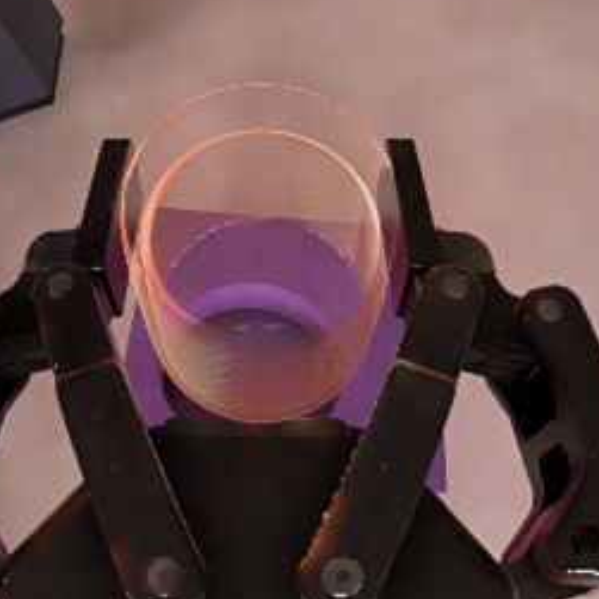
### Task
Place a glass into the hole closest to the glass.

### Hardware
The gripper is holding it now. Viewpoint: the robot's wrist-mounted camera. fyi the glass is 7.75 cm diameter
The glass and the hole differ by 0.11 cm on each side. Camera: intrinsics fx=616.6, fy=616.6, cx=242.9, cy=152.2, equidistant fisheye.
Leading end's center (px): [261, 313]
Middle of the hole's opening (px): [252, 362]
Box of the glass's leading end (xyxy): [151, 214, 370, 422]
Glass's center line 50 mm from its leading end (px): [260, 264]
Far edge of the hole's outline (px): [260, 283]
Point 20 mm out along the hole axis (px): [254, 342]
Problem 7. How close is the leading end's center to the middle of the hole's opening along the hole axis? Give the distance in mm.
Hard to tell from this far: roughly 29 to 57 mm. A closer look would help.
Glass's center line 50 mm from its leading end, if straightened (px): [270, 229]
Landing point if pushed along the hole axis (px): [254, 370]
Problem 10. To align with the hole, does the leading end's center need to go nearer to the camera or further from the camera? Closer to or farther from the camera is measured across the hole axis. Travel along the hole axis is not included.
Further
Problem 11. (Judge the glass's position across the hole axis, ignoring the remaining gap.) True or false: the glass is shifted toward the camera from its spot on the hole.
True
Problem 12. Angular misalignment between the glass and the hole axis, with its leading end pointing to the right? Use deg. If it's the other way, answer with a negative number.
+2
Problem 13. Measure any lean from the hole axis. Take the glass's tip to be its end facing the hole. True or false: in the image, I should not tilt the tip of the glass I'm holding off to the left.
False
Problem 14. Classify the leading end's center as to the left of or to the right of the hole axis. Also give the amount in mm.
Right, 1 mm
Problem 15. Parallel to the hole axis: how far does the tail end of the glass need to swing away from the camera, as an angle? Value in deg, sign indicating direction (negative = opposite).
+13
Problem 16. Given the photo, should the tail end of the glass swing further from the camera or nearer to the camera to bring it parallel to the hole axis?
Further
